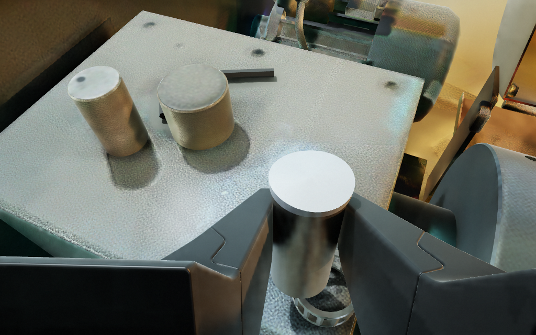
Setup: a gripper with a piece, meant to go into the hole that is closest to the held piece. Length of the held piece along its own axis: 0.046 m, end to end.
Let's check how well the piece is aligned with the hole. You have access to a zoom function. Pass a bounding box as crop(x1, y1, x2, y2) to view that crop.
crop(210, 125, 420, 335)
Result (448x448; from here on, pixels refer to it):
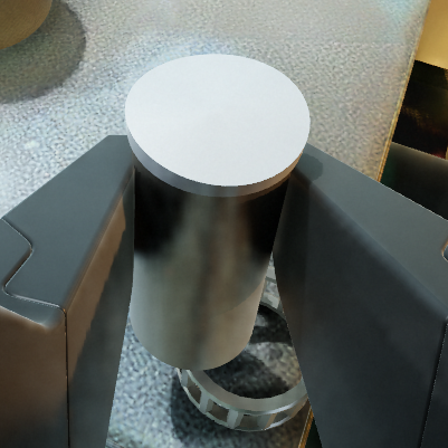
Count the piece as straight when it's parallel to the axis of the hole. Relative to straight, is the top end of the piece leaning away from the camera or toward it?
It leans 11 degrees away from the camera.
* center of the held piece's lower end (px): [191, 312]
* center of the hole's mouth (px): [252, 332]
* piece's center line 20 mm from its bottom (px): [200, 239]
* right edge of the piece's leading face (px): [253, 329]
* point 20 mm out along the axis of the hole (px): [267, 287]
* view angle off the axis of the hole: 19 deg
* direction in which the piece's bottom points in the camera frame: [0.00, 0.72, 0.69]
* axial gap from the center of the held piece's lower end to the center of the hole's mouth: 5 mm
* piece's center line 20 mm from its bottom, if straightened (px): [197, 263]
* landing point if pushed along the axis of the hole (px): [190, 322]
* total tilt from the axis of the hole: 11 deg
